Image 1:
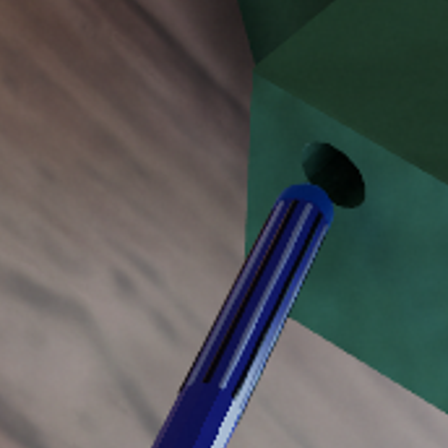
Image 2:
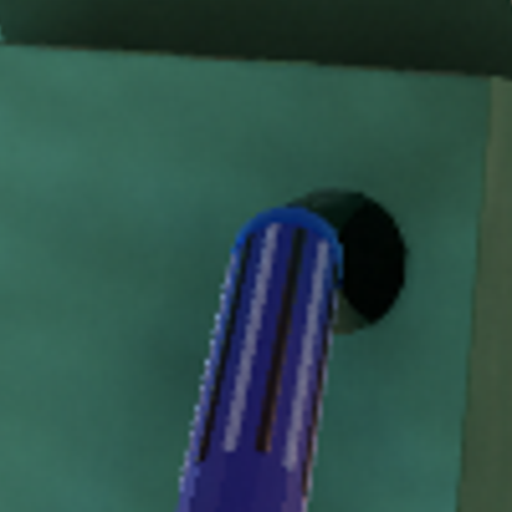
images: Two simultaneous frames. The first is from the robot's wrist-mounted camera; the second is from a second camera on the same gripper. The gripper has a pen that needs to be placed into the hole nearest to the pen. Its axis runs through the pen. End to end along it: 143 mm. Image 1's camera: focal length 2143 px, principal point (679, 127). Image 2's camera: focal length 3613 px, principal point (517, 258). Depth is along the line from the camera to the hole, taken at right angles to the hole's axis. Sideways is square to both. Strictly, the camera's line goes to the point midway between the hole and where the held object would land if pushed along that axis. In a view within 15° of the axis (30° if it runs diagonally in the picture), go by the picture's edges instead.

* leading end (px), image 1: (309, 200)
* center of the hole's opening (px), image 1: (333, 175)
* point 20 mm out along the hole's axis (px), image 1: (221, 277)
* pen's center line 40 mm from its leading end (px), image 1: (198, 427)
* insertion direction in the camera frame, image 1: [0.51, -0.54, 0.67]
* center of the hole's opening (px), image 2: (333, 262)
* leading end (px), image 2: (289, 248)
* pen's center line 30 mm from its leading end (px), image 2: (252, 449)
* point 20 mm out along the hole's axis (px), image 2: (256, 262)
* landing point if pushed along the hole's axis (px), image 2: (302, 248)
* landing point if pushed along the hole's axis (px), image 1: (327, 184)
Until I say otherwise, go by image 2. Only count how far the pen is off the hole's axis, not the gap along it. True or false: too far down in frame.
False
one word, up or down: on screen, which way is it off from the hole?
up
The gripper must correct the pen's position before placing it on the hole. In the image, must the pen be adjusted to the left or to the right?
To the right
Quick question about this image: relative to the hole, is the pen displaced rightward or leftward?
It's displaced leftward.
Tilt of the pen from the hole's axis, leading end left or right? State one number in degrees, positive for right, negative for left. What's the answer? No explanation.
-9
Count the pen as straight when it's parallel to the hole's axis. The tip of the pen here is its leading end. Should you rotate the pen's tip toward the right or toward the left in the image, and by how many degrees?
Toward the right, 9°
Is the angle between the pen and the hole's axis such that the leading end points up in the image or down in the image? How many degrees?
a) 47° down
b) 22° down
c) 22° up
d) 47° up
c
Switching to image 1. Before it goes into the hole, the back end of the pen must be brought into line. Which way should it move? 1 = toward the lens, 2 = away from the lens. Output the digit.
2
